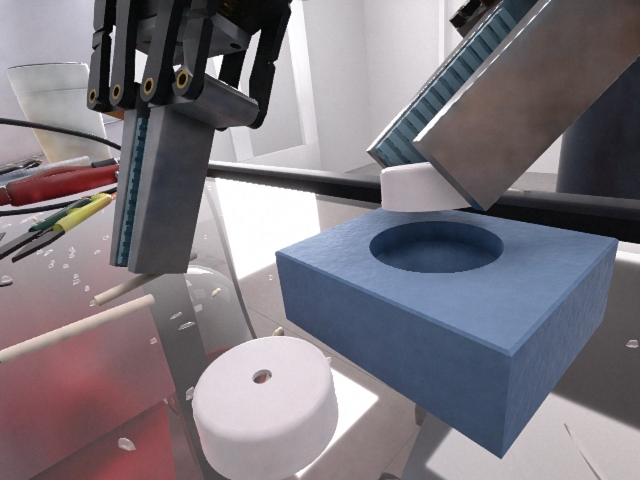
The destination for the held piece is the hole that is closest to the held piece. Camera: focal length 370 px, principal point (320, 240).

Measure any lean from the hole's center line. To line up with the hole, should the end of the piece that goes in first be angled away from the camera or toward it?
away

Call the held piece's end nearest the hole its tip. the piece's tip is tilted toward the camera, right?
yes

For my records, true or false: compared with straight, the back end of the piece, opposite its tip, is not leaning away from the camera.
False

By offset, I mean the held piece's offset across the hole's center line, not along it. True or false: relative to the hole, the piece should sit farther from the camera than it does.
False

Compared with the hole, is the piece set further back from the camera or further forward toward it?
Further back

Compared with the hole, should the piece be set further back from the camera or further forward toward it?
Further forward

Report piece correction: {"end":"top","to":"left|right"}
{"end":"top","to":"right"}

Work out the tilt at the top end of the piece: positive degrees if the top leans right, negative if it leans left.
-3°
